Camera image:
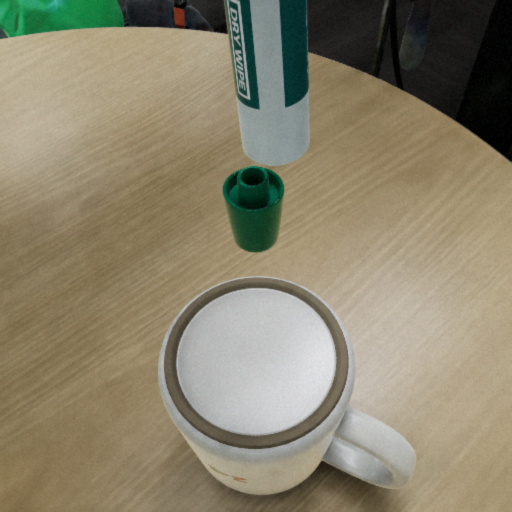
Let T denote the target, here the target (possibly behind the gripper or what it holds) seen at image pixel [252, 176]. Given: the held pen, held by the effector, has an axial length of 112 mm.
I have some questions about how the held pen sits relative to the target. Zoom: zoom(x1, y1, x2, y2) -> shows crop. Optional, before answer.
zoom(180, 0, 410, 230)
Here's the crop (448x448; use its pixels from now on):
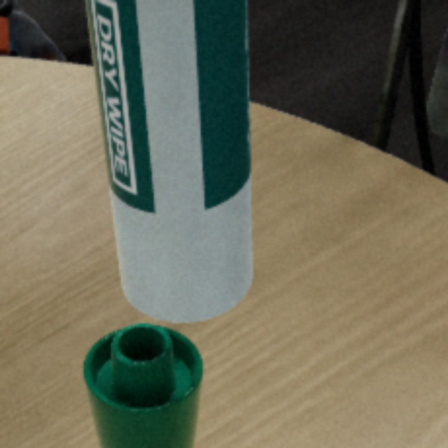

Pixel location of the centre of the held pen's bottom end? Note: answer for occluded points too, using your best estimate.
(186, 279)

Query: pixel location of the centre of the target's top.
(141, 343)

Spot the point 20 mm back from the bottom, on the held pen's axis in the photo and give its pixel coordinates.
(177, 154)

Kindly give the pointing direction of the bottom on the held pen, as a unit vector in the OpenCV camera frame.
[0.09, 0.60, 0.79]

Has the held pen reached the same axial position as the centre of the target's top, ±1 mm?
no

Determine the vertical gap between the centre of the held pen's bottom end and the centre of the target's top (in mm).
14.4

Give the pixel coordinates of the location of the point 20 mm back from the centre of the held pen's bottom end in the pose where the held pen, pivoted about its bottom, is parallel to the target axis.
(186, 157)

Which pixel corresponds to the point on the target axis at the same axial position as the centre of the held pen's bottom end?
(137, 271)

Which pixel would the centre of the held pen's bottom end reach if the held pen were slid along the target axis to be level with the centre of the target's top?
(187, 352)

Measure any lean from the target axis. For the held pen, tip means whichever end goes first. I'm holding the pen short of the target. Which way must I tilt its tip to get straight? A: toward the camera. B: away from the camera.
B

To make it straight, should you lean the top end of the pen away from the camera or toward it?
toward

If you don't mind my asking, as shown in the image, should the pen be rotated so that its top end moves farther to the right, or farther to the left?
Its top end should move 3° farther to the right.

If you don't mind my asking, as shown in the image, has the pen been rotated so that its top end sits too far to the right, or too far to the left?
Its top end sits 3° too far to the left.
